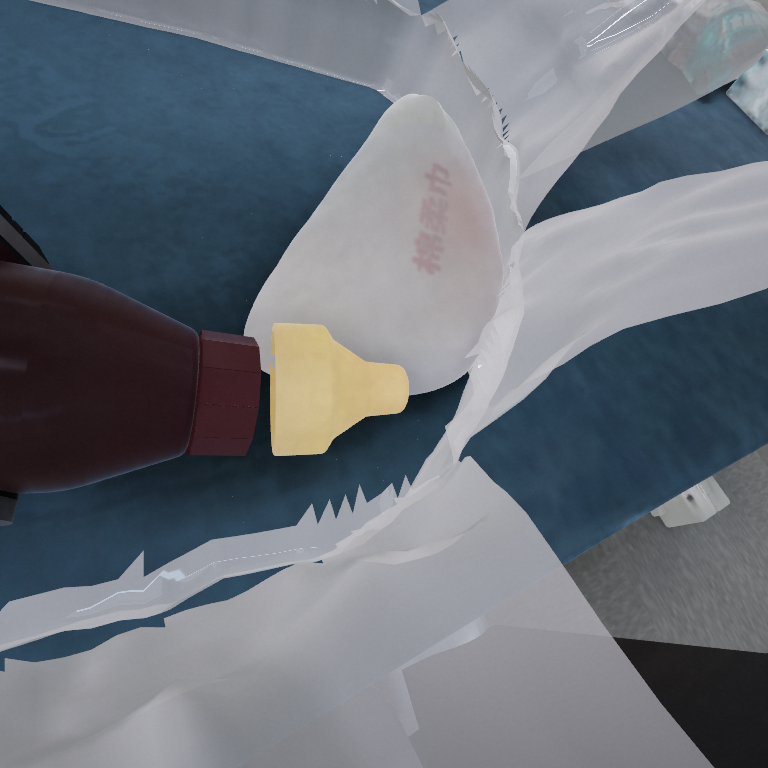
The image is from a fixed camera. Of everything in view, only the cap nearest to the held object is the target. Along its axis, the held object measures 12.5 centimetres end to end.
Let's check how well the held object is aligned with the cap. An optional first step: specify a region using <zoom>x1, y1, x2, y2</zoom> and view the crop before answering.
<zoom>0, 190, 410, 600</zoom>
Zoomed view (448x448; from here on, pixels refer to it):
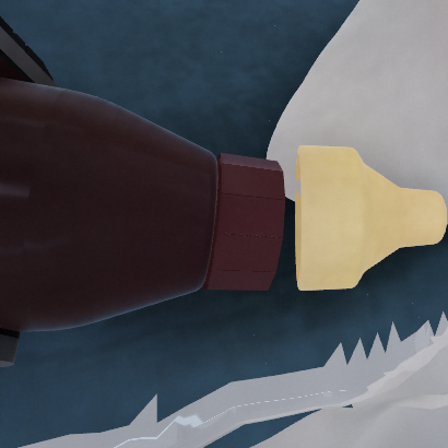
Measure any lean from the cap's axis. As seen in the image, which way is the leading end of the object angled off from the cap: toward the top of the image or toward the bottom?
bottom
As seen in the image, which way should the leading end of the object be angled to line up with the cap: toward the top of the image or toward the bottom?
top
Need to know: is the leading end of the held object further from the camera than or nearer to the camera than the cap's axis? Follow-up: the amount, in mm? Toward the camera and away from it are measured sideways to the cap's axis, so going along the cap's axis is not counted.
Can't tell exactly from this view: probably between 26 mm nearer and 3 mm further. I'd look again from closer, or from another side.
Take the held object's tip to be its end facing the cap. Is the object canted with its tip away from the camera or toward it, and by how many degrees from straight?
Tip away from the camera, 11.5°
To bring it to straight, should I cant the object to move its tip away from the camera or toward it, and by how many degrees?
Tip toward the camera, 11.5°
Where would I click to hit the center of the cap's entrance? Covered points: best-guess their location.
(297, 217)
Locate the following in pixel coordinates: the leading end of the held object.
(269, 226)
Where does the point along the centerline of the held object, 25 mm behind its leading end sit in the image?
(170, 218)
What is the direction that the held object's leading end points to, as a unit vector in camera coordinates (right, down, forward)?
[0.87, 0.10, 0.48]
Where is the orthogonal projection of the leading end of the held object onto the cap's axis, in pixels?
(269, 217)
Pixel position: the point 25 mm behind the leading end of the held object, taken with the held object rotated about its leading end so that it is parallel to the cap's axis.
(172, 226)
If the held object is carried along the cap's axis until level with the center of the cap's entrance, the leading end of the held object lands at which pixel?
(298, 225)
